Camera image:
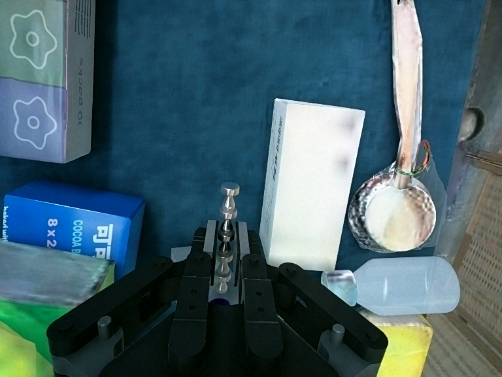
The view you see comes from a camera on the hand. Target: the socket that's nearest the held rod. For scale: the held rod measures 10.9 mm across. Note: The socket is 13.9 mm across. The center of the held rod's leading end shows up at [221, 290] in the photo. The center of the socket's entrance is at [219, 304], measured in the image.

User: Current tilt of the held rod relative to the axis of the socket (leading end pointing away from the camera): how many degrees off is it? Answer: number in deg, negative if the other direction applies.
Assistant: 7.8

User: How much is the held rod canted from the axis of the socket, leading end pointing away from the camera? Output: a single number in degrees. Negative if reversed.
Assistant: 7.8

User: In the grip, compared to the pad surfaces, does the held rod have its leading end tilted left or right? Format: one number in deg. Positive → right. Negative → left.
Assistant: 0.0

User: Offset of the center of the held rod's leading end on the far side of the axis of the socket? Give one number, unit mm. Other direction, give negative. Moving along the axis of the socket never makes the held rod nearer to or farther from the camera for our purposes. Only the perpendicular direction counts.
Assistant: -3.7

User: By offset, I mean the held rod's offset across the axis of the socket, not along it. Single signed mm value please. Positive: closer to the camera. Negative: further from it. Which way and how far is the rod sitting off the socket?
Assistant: 3.7

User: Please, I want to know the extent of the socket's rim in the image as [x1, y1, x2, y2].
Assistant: [209, 298, 229, 310]

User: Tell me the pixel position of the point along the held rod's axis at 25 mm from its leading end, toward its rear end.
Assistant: [223, 260]

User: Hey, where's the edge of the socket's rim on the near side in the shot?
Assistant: [219, 310]

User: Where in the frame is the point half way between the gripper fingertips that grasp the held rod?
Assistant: [225, 239]

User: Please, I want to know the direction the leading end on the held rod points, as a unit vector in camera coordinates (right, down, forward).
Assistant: [-0.10, 0.91, 0.40]

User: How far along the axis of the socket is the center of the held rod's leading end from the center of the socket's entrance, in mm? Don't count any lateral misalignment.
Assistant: 13.6 mm

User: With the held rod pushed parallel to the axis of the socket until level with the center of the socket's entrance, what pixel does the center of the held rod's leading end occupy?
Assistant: [220, 307]

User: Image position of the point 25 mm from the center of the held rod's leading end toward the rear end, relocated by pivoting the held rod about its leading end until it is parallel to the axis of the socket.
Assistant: [223, 257]

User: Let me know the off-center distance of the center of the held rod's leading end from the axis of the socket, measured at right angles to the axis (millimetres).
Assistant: 3.7
